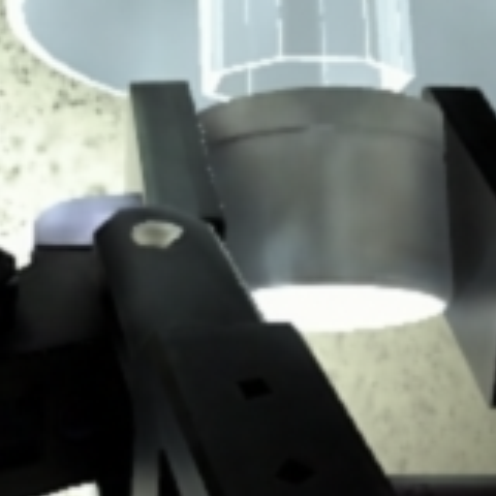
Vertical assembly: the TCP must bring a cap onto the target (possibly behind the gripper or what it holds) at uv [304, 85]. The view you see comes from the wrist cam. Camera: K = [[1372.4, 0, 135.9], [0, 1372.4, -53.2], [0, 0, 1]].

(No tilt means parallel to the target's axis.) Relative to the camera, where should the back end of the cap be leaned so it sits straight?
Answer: Away from the camera
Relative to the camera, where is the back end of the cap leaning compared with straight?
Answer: Toward the camera
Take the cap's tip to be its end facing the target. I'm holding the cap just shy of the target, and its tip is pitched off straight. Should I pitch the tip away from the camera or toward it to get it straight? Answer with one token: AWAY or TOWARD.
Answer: TOWARD
